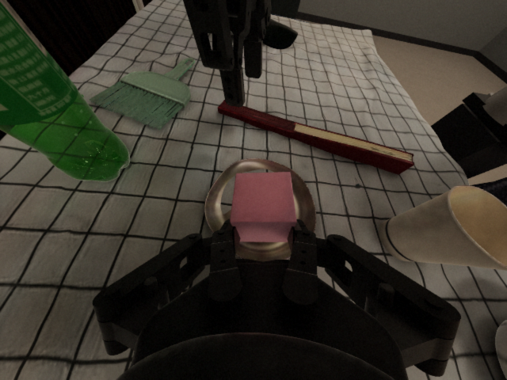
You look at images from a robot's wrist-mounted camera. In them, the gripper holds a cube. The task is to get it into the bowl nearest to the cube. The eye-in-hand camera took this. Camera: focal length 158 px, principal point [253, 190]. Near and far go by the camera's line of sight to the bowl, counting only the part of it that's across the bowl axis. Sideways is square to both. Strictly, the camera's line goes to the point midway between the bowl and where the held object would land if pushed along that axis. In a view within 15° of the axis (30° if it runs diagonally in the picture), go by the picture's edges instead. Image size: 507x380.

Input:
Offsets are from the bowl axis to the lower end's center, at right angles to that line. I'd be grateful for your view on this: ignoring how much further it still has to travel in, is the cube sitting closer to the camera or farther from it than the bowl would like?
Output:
closer
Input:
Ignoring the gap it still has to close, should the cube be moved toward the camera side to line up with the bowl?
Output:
No
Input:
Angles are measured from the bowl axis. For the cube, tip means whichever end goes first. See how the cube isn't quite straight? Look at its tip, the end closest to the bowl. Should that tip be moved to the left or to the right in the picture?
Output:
Left
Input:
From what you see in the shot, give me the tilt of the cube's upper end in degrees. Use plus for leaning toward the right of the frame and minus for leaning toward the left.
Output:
-14°
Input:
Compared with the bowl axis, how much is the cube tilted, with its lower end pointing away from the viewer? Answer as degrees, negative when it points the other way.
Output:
-2
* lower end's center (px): [263, 219]
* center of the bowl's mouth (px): [261, 202]
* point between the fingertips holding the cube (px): [263, 225]
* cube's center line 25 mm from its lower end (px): [263, 208]
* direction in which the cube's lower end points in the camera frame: [0.06, 0.58, 0.81]
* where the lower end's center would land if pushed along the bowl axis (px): [261, 222]
